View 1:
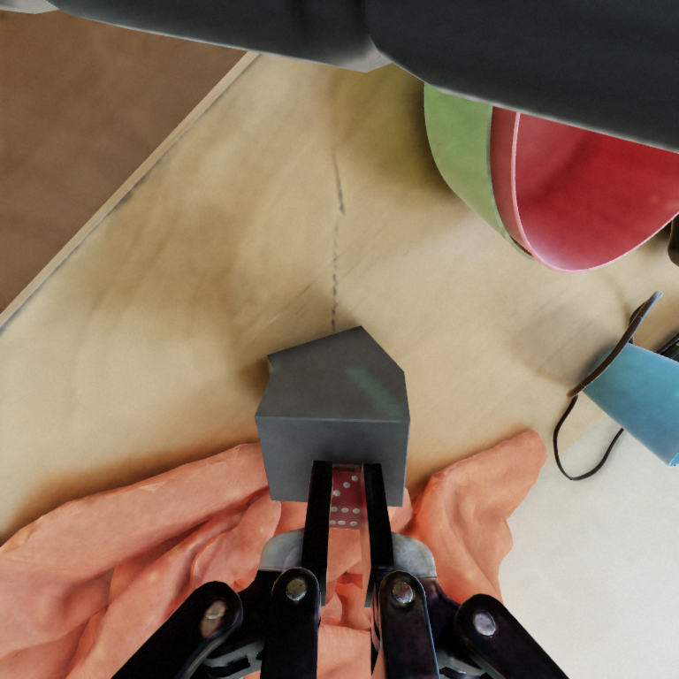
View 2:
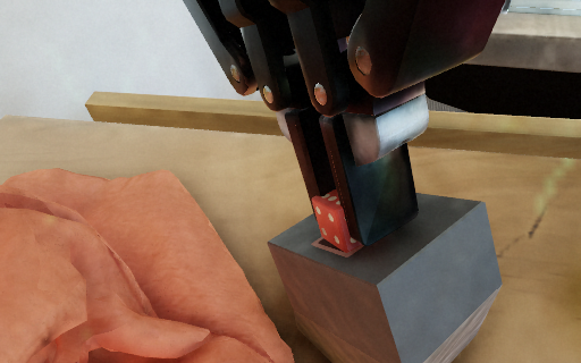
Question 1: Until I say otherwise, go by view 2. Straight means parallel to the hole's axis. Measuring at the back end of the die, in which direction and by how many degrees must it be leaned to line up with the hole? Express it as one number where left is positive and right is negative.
+3°
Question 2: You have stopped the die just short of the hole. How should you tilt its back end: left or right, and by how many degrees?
Left, 3°
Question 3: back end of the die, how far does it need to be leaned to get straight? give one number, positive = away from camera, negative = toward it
+3°
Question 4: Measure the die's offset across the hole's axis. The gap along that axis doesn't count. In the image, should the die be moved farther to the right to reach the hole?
No
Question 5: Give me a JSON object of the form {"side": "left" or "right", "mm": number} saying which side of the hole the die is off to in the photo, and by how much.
{"side": "right", "mm": 1}
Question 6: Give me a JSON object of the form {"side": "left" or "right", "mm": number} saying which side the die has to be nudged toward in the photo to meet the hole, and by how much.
{"side": "left", "mm": 1}
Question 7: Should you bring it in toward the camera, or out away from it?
Out away from it
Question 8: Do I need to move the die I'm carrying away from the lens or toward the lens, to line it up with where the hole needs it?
I need to move it away from the lens.
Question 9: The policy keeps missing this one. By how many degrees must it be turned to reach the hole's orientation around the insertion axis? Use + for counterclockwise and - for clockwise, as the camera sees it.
9°
